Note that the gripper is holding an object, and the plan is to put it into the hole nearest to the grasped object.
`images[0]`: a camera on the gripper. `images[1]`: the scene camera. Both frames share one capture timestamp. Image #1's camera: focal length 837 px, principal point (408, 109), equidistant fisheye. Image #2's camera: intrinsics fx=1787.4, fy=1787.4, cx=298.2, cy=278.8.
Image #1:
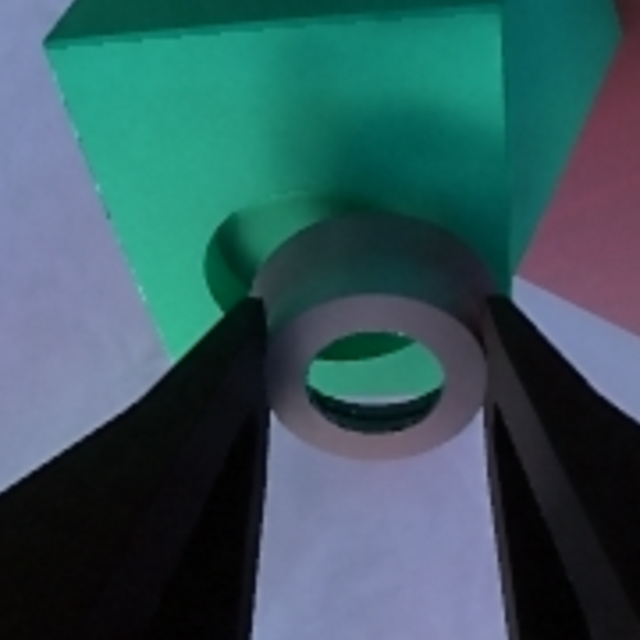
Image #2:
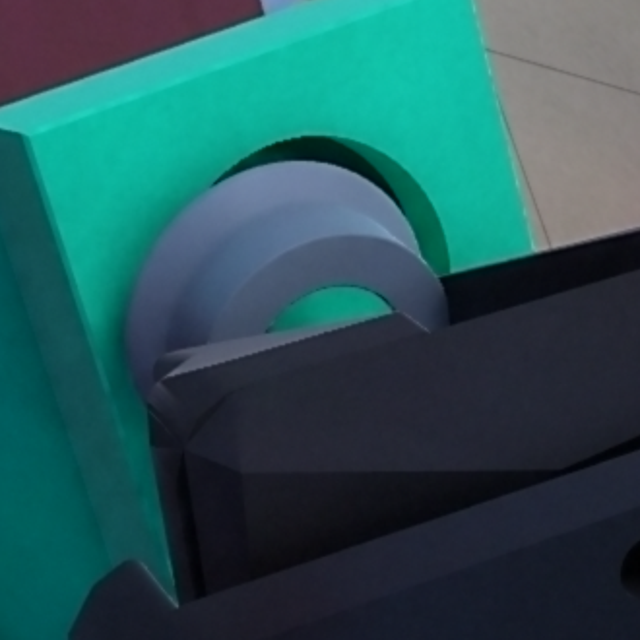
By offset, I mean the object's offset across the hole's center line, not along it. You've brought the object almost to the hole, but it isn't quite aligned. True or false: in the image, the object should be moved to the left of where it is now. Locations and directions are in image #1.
True
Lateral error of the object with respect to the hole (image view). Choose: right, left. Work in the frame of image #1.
Right
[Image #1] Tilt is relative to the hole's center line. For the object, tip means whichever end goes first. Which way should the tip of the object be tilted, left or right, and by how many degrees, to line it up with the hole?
Right, 2 degrees
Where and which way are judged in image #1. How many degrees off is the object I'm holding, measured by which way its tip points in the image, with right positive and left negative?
-2°
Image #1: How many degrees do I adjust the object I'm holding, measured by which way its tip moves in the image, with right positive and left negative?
2°
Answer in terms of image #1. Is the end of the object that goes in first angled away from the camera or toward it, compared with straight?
away
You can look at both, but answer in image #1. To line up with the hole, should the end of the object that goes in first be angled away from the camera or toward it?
toward
